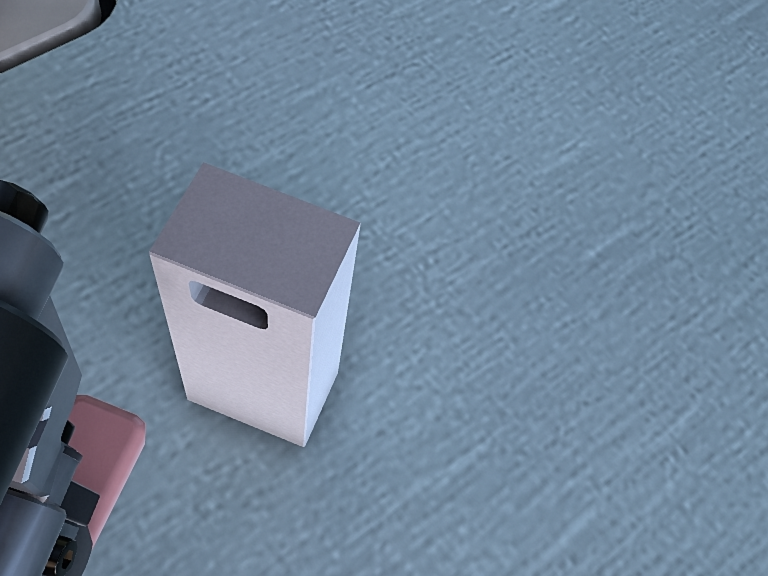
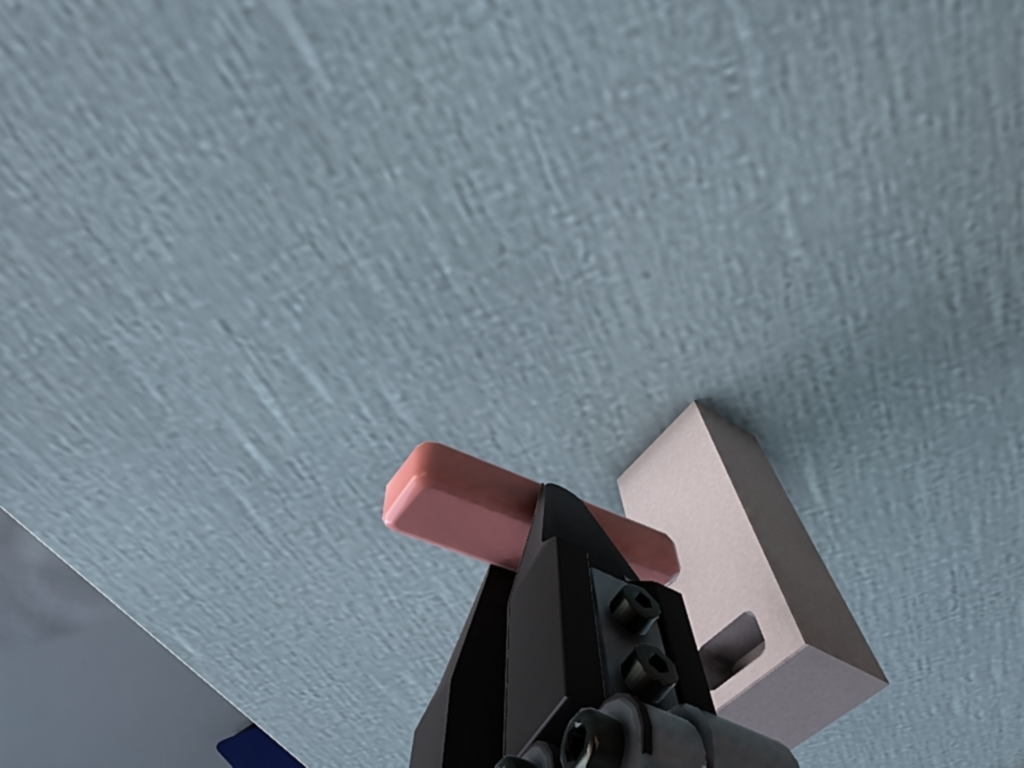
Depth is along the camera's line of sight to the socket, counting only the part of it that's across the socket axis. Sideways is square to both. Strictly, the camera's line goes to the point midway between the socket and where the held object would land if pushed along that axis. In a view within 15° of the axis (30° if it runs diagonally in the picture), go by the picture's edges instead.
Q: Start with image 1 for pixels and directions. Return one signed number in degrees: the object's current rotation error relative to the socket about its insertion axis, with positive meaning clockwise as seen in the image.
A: 7.3
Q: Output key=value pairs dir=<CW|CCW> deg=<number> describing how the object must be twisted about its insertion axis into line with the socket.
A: dir=CCW deg=7.3
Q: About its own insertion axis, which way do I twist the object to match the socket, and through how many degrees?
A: Counterclockwise, through 7.3 degrees.
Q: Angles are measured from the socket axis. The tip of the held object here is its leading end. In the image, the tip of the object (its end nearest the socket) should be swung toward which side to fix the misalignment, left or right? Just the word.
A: right
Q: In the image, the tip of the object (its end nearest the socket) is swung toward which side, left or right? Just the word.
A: left
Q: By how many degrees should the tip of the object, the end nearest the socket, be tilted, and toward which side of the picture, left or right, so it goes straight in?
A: 1.6° to the right
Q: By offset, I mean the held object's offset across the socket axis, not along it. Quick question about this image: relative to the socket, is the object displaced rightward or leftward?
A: It's displaced leftward.
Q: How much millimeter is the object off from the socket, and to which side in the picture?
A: 10.5 mm to the left
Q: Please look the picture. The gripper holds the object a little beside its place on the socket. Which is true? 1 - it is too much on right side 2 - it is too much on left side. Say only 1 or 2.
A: 2
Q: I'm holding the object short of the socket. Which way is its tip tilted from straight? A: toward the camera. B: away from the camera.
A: B
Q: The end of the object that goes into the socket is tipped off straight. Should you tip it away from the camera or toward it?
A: toward
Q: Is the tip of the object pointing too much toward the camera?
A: No
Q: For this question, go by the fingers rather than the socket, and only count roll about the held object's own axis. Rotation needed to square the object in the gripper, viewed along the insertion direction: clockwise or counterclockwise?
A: Counterclockwise
